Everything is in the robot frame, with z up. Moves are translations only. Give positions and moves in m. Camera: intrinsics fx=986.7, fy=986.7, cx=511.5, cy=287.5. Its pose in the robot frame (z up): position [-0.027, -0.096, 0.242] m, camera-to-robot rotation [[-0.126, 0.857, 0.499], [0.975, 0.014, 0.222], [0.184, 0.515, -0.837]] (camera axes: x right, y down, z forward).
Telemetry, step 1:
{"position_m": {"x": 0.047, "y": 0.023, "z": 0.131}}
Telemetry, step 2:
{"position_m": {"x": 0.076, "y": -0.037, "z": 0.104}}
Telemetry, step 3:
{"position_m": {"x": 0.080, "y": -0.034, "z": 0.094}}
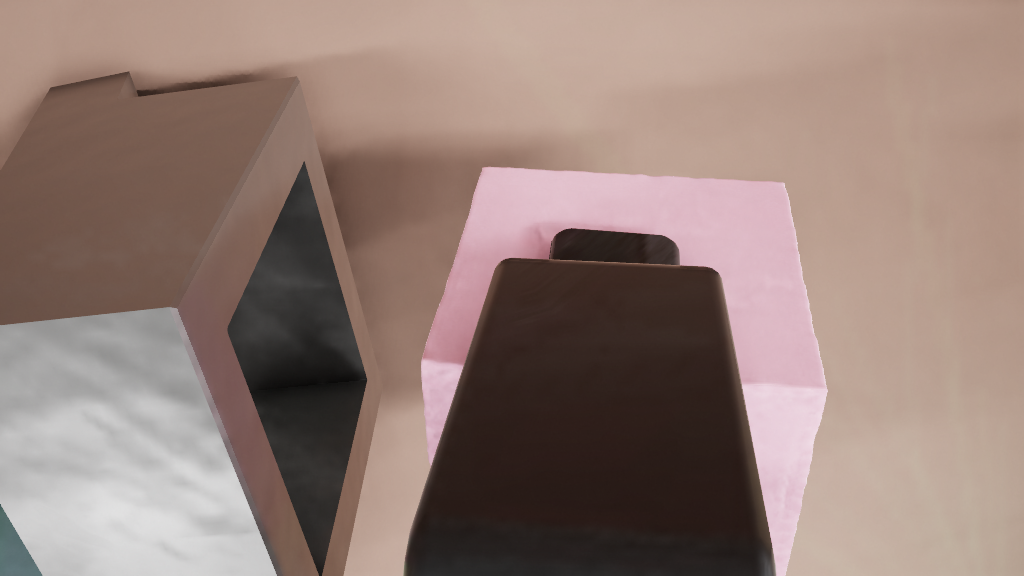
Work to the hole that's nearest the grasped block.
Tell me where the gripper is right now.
{"x": 0.080, "y": -0.034, "z": 0.094}
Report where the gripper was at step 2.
{"x": 0.076, "y": -0.037, "z": 0.104}
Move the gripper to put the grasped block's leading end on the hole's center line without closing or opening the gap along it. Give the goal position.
{"x": 0.080, "y": -0.031, "z": 0.082}
